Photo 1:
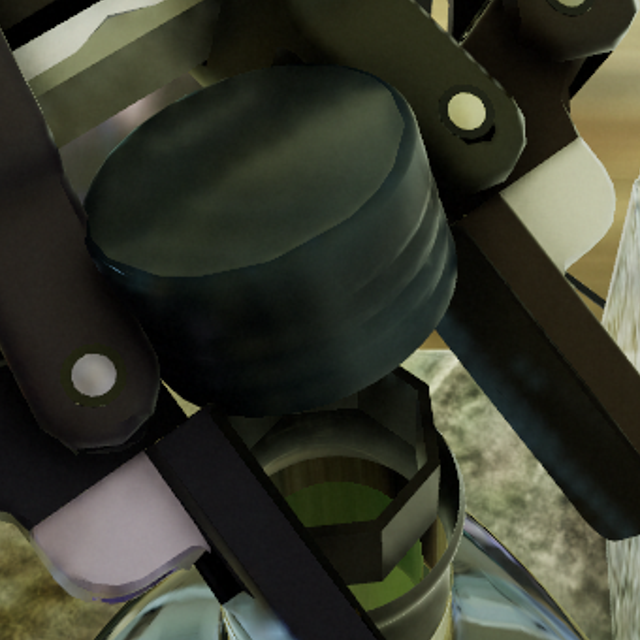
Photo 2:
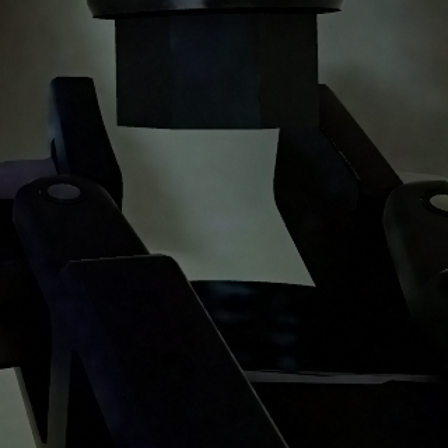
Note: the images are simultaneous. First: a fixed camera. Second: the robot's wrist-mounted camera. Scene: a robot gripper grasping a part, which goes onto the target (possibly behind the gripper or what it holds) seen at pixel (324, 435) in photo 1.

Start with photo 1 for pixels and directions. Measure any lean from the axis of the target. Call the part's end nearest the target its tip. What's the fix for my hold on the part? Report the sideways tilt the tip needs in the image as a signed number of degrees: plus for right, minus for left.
-14°

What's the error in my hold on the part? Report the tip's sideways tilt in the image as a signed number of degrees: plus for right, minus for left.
14°

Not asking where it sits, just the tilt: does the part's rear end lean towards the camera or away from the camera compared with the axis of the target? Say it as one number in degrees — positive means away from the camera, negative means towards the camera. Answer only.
15

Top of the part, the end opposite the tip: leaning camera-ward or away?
Away

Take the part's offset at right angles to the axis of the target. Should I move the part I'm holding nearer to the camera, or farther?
I should move it nearer.

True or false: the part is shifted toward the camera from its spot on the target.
False

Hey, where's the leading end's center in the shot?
[302, 297]

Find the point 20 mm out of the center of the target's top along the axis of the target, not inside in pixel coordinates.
[316, 340]

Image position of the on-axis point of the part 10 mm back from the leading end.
[269, 222]

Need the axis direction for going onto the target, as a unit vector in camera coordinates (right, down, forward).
[-0.04, 0.53, 0.85]

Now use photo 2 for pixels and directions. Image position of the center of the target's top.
[215, 123]

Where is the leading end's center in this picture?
[232, 300]

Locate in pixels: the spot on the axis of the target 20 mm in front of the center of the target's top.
[218, 274]

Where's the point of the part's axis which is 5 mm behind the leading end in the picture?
[234, 340]

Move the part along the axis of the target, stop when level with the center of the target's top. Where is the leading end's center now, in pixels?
[228, 125]

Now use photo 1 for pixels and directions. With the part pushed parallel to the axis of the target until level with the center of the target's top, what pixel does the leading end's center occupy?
[312, 410]
